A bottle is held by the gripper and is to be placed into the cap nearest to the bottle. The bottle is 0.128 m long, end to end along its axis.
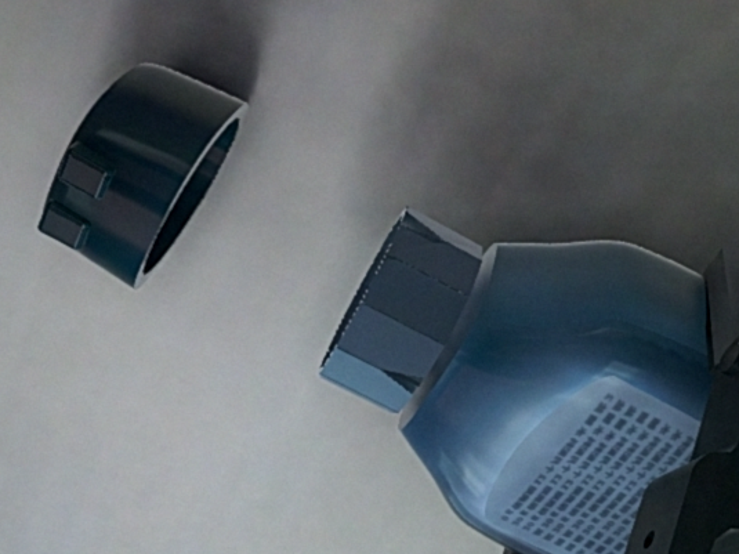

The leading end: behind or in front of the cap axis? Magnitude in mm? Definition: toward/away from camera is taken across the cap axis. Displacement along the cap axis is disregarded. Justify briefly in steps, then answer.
Leading end at (360, 290), cap at (192, 195)
Gap along the axis ≈ 35.5 mm
Pushed straight in, it lands at (184, 191)
Its miss has a component of 9.3 px toward the viewer
Scale that way ≈ 0.69 px/mm
Offset = 9.3 / 0.69 = 13.5 mm
Final answer: In front, 13.5 mm
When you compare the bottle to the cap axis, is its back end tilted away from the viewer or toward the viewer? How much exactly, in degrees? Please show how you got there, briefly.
Leading end at (360, 290)
50 mm back along its center line: (590, 412)
If it were straight, that would be at (583, 414)
The difference has a component of 5.0 px toward the viewer
At about 1.97 px/mm, that's 5.0 / 1.97 = 2.5 mm
Its back end leans asin(2.5 / 50) = 3° that way, so its leading end points away from the viewer
Final answer: Toward, 3 deg
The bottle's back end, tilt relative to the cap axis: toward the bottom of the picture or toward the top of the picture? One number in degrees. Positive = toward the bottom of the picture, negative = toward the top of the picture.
-1
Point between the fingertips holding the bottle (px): (652, 407)
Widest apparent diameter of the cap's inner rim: 182 px
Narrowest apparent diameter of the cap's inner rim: 22 px
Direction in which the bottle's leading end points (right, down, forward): [-0.86, -0.48, -0.16]
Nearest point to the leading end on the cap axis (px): (355, 286)
